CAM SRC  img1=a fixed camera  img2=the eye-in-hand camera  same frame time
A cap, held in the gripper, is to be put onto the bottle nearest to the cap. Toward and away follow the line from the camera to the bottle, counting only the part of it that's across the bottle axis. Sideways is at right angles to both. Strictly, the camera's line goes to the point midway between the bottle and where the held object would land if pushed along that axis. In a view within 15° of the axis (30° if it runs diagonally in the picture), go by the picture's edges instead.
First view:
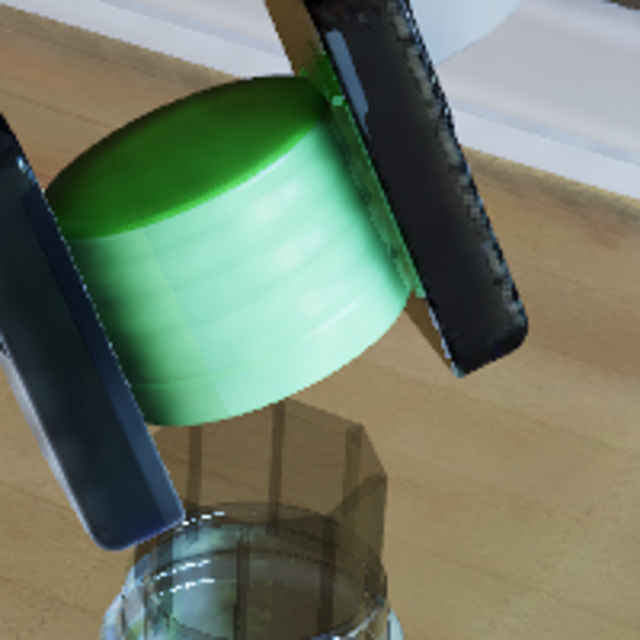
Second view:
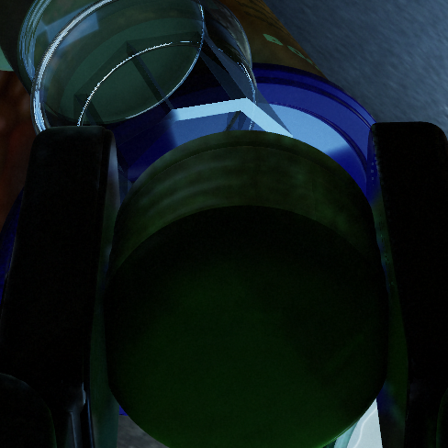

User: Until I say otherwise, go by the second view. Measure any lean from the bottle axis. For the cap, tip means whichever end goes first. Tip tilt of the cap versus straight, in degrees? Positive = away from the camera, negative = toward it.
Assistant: +23.8°
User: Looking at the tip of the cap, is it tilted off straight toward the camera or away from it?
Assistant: Away
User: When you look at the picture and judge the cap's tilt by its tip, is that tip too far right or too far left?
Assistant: The tip is too far right.
